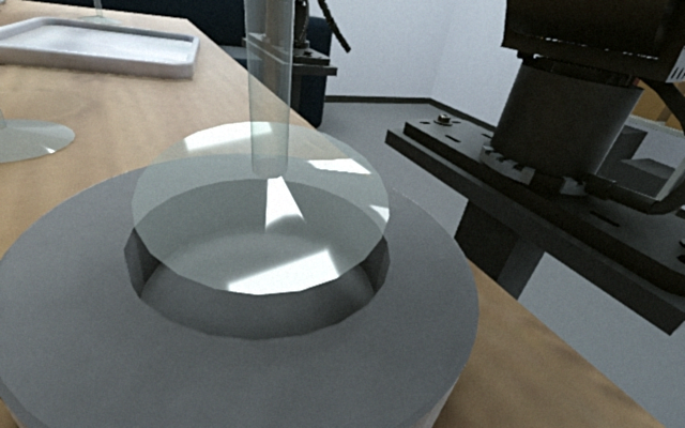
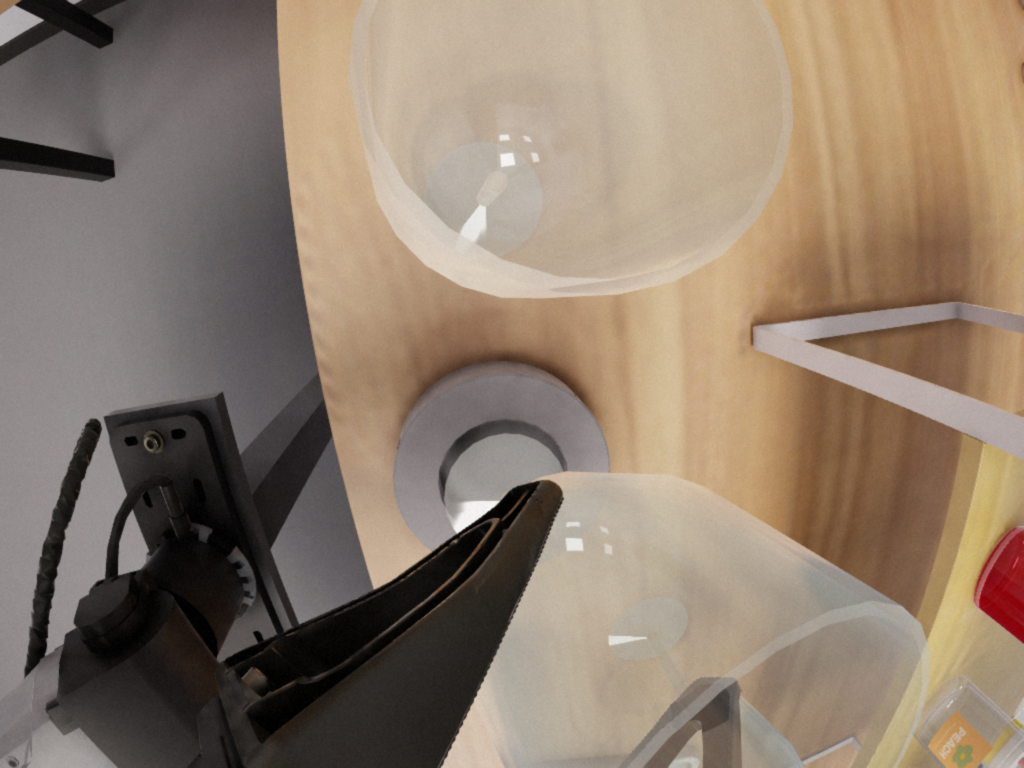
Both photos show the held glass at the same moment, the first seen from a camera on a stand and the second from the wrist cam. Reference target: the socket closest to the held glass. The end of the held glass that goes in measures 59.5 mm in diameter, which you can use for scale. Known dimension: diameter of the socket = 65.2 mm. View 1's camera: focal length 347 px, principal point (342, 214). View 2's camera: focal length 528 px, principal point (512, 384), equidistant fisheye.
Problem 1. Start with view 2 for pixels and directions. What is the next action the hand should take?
Swing the held glass's back end 7° to the left and 11° away from the viewer, pivoting on its leading end. Then guide it straight in.
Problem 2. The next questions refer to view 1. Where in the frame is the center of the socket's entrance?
(268, 235)
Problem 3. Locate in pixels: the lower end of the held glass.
(269, 187)
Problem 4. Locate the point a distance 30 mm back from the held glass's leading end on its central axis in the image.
(269, 65)
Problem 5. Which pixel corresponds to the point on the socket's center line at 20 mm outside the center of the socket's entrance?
(271, 166)
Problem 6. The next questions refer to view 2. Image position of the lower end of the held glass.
(507, 495)
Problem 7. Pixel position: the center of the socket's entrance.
(504, 481)
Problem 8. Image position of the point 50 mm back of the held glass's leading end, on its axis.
(532, 525)
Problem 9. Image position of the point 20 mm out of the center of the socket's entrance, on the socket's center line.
(508, 499)
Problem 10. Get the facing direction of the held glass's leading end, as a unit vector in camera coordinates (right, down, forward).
[-0.20, -0.03, 0.98]
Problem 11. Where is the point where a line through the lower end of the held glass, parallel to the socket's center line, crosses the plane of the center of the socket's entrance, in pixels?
(503, 483)
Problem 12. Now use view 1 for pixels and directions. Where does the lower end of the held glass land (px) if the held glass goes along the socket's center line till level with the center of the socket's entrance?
(267, 233)
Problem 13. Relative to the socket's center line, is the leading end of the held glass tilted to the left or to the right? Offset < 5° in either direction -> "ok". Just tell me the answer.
ok
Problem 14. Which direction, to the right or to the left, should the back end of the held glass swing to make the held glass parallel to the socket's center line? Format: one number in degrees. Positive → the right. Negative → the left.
2
